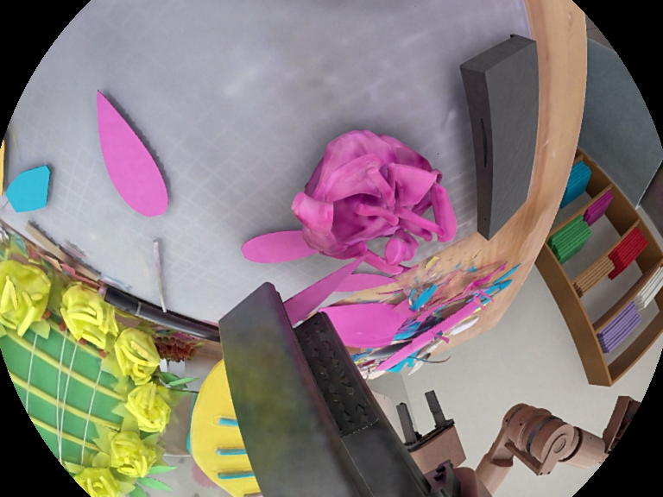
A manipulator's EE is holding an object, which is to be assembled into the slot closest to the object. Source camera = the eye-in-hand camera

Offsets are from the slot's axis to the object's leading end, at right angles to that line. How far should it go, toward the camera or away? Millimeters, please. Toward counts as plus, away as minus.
-2.3 mm
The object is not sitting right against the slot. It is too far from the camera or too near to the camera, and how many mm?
Too near to the camera, by 2.3 mm.
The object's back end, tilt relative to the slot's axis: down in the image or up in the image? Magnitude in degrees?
1° up
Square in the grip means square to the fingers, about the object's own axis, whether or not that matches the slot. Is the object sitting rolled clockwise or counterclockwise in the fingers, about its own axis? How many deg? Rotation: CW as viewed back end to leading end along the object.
14° clockwise
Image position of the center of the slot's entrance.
(485, 145)
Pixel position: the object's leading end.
(368, 253)
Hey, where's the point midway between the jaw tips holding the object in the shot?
(277, 319)
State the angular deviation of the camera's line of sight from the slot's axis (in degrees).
53
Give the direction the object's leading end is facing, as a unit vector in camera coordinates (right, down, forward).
[0.77, -0.63, -0.14]
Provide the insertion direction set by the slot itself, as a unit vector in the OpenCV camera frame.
[0.77, -0.63, -0.12]
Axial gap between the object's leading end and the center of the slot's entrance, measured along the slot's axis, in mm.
65.2 mm
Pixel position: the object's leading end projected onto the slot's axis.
(364, 248)
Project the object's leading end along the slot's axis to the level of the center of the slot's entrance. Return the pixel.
(491, 147)
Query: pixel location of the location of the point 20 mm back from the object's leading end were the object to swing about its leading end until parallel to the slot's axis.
(324, 289)
